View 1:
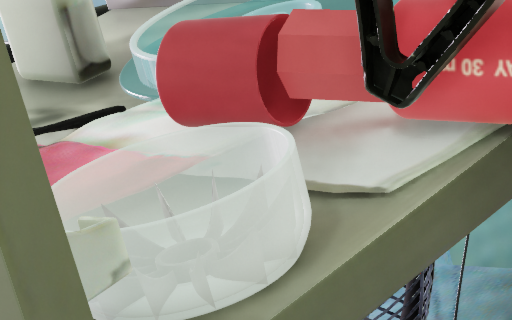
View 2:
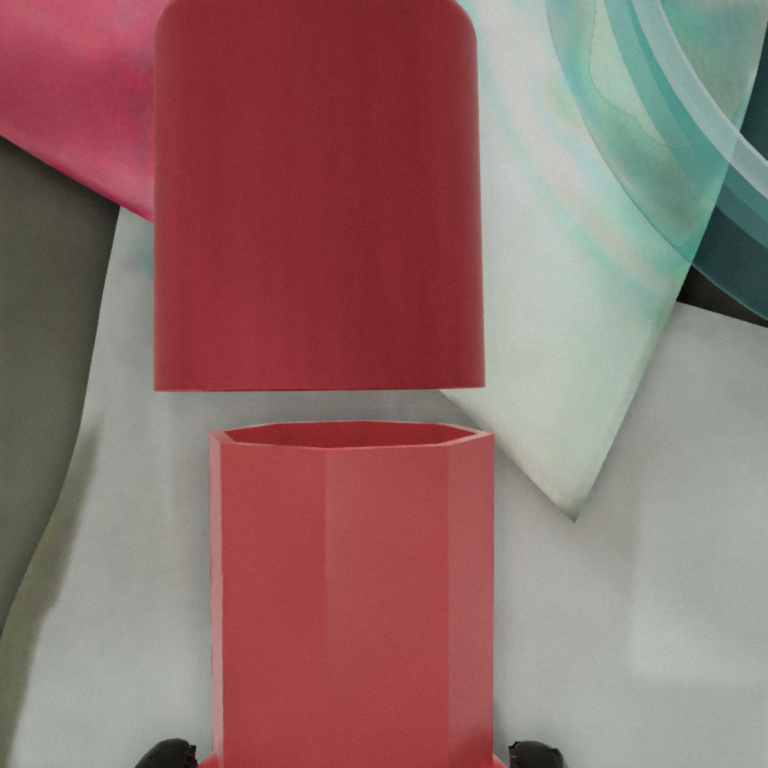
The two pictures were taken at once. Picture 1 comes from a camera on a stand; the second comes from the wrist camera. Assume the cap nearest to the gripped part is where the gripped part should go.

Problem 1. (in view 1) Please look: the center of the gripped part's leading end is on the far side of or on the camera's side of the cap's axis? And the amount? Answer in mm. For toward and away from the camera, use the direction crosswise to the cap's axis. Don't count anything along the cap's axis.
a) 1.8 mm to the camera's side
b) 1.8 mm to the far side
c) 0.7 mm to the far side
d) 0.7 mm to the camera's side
b

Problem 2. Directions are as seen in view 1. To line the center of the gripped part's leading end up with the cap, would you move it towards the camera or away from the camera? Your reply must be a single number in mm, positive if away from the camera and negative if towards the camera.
-1.8

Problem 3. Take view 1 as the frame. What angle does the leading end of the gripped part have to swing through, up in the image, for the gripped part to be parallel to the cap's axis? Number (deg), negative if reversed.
-3

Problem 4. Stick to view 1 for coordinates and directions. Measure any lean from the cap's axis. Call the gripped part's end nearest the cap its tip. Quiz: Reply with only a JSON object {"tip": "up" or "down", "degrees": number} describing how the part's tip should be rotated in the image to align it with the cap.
{"tip": "down", "degrees": 3}

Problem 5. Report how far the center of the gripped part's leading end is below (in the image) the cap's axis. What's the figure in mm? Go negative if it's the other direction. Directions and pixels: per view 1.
-4.7
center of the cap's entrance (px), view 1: (286, 70)
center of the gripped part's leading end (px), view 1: (301, 54)
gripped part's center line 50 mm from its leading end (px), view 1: (450, 58)
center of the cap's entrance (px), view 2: (321, 389)
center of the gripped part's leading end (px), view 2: (349, 432)
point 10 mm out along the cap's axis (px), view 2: (323, 485)
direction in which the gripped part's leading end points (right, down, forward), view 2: [0.00, -1.00, -0.05]
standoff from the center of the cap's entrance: 4.3 mm
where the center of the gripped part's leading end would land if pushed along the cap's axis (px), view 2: (348, 388)
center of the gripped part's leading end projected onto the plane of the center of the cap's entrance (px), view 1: (288, 54)

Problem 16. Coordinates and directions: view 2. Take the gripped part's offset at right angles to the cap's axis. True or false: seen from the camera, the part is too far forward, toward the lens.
True

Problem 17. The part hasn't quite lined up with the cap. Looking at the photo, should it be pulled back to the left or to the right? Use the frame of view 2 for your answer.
It should be pulled back to the left.

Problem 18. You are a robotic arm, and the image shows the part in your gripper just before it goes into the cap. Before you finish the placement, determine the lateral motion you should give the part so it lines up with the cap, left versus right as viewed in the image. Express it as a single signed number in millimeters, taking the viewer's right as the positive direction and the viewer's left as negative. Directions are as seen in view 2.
-2.7 mm
